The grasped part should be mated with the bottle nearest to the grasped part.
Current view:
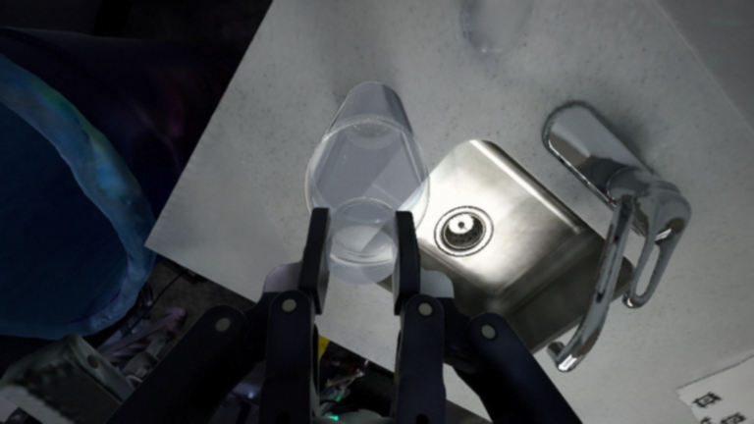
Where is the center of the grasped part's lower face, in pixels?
(362, 231)
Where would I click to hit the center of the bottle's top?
(364, 233)
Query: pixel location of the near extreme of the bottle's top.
(366, 199)
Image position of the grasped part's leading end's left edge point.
(328, 229)
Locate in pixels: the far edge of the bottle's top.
(362, 264)
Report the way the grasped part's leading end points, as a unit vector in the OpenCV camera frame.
[-0.01, -0.50, 0.87]
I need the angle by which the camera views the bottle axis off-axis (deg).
32.1°
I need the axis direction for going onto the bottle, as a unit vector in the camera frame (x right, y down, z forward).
[0.00, -0.47, 0.88]
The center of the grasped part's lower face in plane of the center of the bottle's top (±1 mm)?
yes
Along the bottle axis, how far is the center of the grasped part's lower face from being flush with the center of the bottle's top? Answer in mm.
1 mm
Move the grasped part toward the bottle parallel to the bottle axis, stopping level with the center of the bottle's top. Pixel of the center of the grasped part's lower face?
(362, 230)
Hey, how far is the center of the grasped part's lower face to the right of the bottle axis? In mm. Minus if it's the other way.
-1
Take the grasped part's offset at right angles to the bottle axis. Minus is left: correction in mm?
1 mm
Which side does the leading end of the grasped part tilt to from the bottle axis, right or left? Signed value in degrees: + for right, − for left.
-1.0
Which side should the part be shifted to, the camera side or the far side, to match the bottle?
The far side, 2 mm.
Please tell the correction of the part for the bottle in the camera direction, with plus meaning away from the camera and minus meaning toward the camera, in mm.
+2 mm
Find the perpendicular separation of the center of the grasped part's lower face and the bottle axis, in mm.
2 mm
